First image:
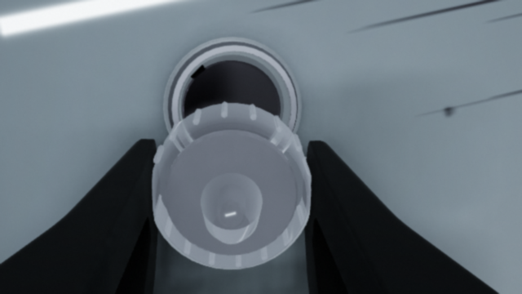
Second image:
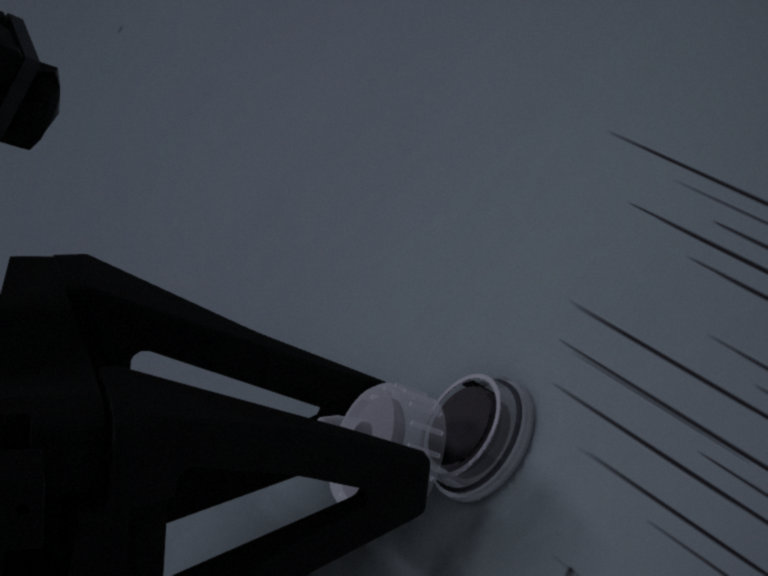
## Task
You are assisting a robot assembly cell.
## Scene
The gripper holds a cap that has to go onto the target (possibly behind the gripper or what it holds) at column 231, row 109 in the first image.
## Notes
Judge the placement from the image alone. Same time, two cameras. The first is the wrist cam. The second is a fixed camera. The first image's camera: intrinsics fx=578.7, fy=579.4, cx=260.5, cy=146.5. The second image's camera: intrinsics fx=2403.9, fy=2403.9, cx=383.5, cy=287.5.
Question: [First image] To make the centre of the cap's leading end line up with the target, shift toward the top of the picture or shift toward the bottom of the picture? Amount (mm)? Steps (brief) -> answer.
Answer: Leading end at (231, 176), target at (231, 109)
Gap along the axis ≈ 3.7 mm
Pushed straight on, it lands at (230, 173)
Its miss has a component of 63.3 px toward the bottom of the picture
Scale that way ≈ 4.86 px/mm
Offset = 63.3 / 4.86 = 13.0 mm
Answer: up, 13.0 mm
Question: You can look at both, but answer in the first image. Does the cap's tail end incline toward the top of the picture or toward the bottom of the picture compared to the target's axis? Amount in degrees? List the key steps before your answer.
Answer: Leading end at (231, 176)
20 mm back along its center line: (231, 218)
If it were straight, that would be at (238, 196)
The difference has a component of 22.0 px toward the bottom of the picture
At about 5.9 px/mm, that's 22.0 / 5.9 = 3.7 mm
Its tail end leans asin(3.7 / 20) = 11° that way, so its leading end points toward the top of the picture
Answer: down, 11 deg
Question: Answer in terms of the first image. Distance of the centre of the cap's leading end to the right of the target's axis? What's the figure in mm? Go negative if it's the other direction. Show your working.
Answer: Leading end at (231, 176), target at (231, 109)
Gap along the axis ≈ 3.7 mm
Pushed straight on, it lands at (230, 173)
Its miss has a component of 1.2 px left
Scale that way ≈ 4.88 px/mm
Offset = 1.2 / 4.88 = 0.2 mm
Answer: -0.2
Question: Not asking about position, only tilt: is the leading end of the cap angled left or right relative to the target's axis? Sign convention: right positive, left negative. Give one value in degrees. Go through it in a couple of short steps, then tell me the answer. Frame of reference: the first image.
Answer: Leading end at (231, 176)
20 mm back along its center line: (231, 218)
If it were straight, that would be at (238, 196)
The difference has a component of 7.2 px left
At about 6.01 px/mm, that's 7.2 / 6.01 = 1.2 mm
Its tail end leans asin(1.2 / 20) = 3° that way, so its leading end points right
Answer: 3
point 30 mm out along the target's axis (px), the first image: (242, 120)
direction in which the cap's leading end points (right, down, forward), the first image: [-0.05, -0.30, 0.95]
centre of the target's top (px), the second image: (457, 424)
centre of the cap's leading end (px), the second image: (408, 461)
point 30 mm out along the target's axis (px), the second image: (358, 366)
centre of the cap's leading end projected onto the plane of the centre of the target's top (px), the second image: (420, 468)
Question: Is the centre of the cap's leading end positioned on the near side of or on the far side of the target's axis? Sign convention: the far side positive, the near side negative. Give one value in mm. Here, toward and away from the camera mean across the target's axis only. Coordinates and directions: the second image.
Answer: 3.9
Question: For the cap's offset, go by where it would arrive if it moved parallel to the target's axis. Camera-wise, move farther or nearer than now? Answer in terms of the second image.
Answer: Nearer
